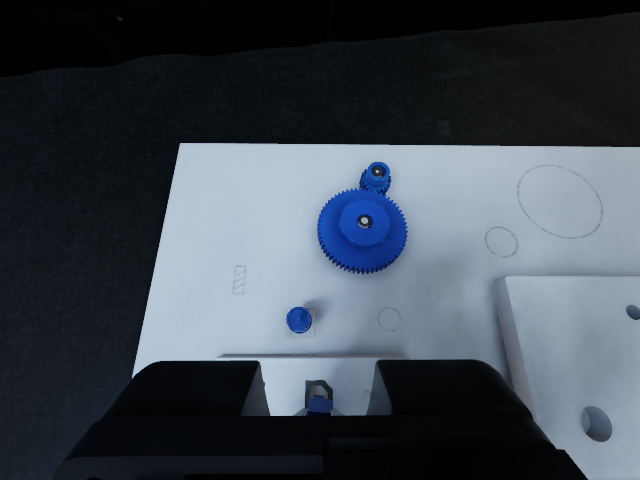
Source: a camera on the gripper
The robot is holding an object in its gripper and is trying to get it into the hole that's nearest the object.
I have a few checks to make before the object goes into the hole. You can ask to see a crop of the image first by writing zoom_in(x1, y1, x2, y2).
zoom_in(270, 370, 370, 470)
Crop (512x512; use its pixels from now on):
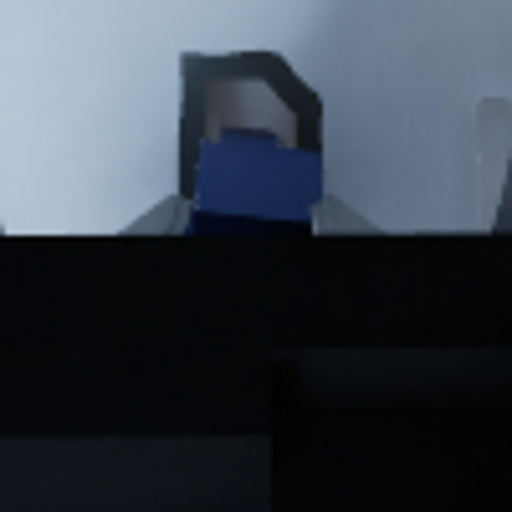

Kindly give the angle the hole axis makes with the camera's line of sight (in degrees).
9 degrees

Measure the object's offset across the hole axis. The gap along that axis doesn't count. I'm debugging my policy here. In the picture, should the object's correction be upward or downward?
Upward

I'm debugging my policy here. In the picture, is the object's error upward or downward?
Downward

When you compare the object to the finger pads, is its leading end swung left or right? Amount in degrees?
Can't tell exactly from this view: probably between 17 degrees left and 13 degrees right. I'd look again from closer, or from another side.

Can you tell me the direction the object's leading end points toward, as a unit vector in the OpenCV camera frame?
[0.00, 0.14, 0.99]

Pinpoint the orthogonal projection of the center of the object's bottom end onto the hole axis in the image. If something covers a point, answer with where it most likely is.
(250, 181)

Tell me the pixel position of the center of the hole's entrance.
(250, 174)

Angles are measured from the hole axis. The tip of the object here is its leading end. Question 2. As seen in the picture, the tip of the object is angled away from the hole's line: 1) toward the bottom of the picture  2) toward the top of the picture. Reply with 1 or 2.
2

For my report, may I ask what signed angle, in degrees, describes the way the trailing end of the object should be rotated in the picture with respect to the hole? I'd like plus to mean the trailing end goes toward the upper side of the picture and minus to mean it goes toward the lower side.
+12°

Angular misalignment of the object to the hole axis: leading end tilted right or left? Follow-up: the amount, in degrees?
Can't tell exactly from this view: somewhere between 20 degrees left and 11 degrees right. I'd look again from closer, or from another side.

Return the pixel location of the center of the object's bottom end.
(250, 211)

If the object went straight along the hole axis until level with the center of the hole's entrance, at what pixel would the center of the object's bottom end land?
(249, 203)
